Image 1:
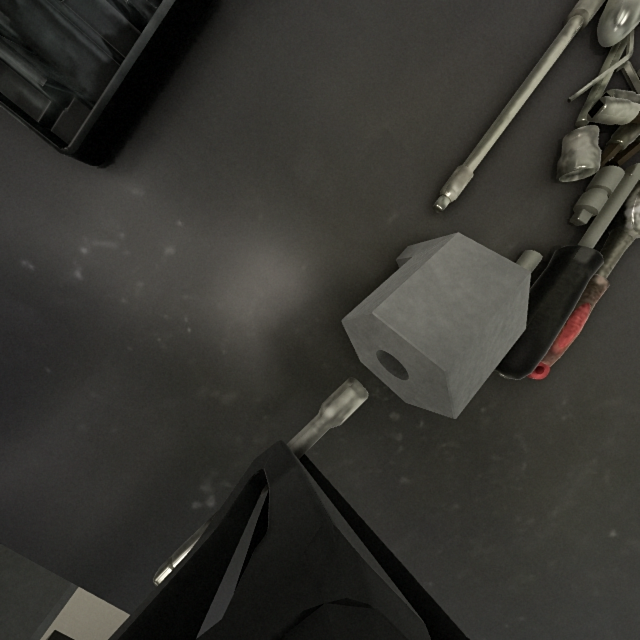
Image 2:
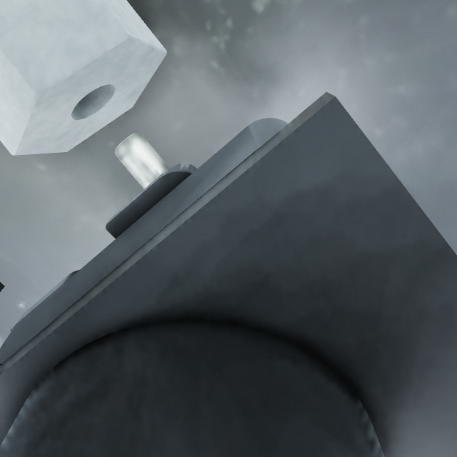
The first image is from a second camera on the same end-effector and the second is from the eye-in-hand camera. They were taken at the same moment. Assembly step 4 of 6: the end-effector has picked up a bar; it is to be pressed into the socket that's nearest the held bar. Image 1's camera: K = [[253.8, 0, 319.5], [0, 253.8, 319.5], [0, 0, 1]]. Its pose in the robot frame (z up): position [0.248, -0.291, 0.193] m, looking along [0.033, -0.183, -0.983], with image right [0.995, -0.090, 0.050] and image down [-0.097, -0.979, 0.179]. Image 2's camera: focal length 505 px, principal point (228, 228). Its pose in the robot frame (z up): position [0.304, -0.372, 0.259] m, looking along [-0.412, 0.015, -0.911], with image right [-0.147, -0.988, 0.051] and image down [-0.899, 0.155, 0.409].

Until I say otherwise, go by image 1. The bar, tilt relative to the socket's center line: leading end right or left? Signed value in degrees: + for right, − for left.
1

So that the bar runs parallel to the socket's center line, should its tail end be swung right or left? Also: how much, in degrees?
right, 1°
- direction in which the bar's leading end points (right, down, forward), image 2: [-0.64, -0.77, -0.06]
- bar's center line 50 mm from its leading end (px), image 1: (268, 475)
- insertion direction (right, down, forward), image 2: [-0.62, -0.78, 0.01]
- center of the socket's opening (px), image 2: (93, 102)
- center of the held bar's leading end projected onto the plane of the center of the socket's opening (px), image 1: (383, 361)
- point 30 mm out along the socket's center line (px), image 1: (342, 416)
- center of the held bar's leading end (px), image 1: (360, 385)

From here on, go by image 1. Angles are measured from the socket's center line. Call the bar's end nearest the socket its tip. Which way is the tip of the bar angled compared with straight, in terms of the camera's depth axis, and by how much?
Toward the camera, 4°

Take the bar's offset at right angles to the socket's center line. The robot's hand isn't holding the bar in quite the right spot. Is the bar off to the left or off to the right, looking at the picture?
It's off to the left.
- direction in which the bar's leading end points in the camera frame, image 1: [0.74, -0.63, 0.22]
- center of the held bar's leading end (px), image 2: (126, 141)
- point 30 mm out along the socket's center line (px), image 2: (151, 175)
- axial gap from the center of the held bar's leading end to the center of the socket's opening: 15 mm

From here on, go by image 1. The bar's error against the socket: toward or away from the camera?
Away

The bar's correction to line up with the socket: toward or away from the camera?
Toward
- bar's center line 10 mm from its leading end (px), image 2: (145, 164)
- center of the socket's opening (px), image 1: (391, 365)
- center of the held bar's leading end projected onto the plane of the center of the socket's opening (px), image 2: (98, 106)

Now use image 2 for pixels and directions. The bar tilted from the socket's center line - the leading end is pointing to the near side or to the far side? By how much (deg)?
near side, 4°
